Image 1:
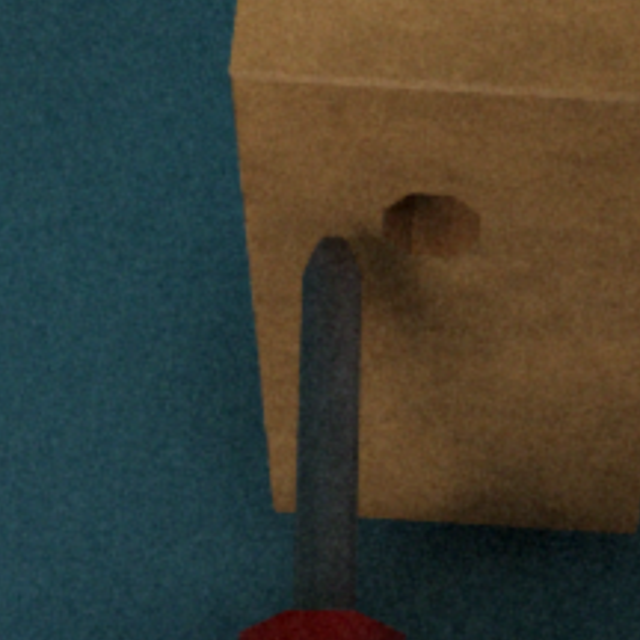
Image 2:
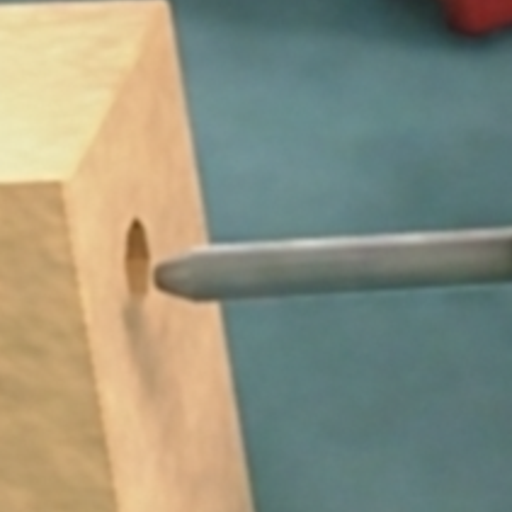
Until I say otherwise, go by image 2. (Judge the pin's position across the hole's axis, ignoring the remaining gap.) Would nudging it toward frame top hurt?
No

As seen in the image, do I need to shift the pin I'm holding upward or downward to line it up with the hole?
upward

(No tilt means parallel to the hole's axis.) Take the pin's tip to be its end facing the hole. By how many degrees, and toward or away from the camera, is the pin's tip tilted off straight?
3 degrees, toward the camera.

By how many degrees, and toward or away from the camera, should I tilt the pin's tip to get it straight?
3 degrees, away from the camera.

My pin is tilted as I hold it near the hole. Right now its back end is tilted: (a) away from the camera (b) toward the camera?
a

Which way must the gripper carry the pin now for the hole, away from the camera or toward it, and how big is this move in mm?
Away from the camera, 8.4 mm.

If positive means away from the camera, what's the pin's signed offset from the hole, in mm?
-8.4 mm
